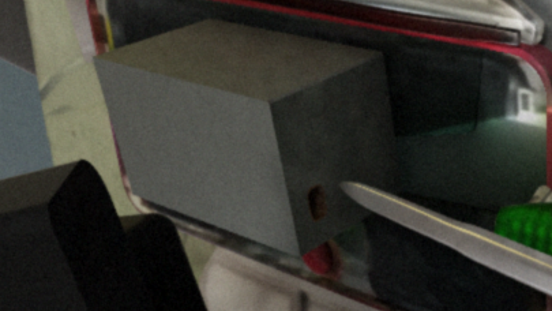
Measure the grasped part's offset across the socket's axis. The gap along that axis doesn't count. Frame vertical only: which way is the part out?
Toward the top
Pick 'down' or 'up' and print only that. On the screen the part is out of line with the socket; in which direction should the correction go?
down
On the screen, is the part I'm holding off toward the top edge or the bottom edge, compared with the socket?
top
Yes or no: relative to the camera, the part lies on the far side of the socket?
Yes
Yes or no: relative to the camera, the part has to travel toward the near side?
Yes
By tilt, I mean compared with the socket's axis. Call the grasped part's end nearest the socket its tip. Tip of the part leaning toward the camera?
No
